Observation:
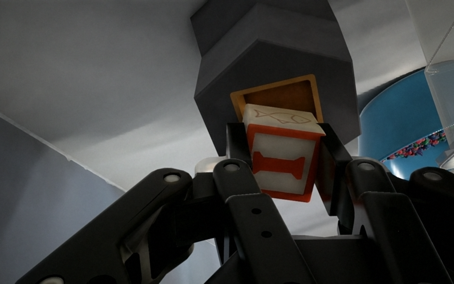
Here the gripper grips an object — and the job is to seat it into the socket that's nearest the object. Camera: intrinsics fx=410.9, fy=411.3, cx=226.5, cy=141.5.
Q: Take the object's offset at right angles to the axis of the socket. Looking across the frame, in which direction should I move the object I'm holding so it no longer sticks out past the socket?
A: To the right.

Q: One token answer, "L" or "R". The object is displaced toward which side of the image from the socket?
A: L

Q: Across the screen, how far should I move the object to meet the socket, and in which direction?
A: 3.9 mm to the right

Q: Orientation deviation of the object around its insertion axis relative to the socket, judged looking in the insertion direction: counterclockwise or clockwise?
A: clockwise

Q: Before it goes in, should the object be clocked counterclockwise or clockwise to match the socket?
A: counterclockwise

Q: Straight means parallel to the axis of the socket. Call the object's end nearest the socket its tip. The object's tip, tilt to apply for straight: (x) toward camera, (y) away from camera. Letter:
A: x

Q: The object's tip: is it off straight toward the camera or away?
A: Away, by 20°.

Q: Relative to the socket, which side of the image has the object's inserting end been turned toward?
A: Left

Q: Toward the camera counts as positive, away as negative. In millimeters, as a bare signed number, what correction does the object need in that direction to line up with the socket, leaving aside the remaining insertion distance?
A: 4.8

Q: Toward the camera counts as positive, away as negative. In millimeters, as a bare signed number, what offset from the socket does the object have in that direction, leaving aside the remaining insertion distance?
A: -4.8

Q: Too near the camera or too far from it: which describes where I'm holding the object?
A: Too far from it.

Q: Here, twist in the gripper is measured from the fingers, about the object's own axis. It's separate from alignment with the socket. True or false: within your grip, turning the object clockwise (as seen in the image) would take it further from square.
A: True
